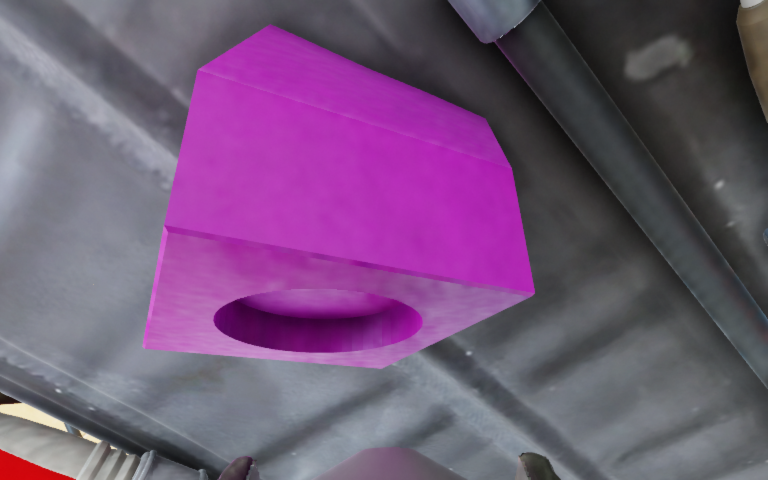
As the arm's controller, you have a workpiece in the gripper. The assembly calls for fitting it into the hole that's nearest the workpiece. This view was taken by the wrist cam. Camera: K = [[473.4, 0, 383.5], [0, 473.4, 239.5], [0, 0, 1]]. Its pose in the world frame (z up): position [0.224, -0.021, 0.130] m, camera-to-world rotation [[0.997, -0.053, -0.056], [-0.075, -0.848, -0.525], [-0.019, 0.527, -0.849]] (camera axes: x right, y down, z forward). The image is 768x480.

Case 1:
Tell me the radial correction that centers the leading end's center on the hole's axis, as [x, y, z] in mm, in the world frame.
[-13.5, 2.9, 1.8]

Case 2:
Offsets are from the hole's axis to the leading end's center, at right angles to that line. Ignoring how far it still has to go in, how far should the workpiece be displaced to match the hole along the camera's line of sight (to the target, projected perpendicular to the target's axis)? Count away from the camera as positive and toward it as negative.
-2 mm

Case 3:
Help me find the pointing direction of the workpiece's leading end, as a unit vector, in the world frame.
[0.01, 0.45, -0.89]

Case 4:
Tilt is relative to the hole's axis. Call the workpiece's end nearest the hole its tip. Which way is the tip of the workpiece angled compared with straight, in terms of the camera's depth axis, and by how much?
Away from the camera, 4°

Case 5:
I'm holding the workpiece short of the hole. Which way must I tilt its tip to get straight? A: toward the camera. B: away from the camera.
A

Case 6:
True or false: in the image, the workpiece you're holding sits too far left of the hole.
False

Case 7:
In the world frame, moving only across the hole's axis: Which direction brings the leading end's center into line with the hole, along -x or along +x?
-x

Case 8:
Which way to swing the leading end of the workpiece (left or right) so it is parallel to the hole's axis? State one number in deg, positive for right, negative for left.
-1

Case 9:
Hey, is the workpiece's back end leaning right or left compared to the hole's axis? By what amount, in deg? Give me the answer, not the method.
left, 1 deg
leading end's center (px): x=388, y=451
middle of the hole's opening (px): x=320, y=326
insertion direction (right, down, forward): [-0.03, -0.89, 0.46]
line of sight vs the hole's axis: 73 deg
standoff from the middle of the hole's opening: 25 mm
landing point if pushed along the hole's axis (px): x=384, y=328
